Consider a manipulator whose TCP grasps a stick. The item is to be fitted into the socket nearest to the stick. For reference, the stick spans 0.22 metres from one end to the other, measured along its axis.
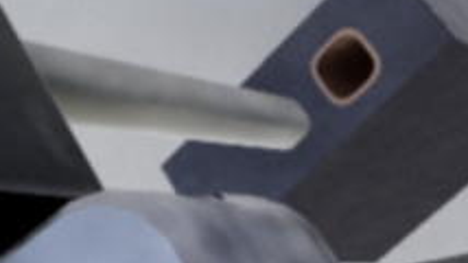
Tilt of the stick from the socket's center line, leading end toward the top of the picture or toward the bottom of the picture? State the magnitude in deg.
0 degrees
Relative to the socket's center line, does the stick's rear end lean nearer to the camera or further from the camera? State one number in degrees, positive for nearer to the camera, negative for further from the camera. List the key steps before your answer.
Leading end at (289, 124)
30 mm back along its center line: (160, 102)
If it were straight, that would be at (137, 93)
The difference has a component of 23.0 px nearer to the camera
At about 7.37 px/mm, that's 23.0 / 7.37 = 3.1 mm
Its rear end leans asin(3.1 / 30) = 6° that way, so its leading end points further from the camera
So: 6
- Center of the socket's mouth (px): (344, 66)
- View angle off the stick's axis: 26 degrees
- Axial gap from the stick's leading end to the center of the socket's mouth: 9.6 mm
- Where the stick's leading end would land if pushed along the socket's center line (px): (327, 132)
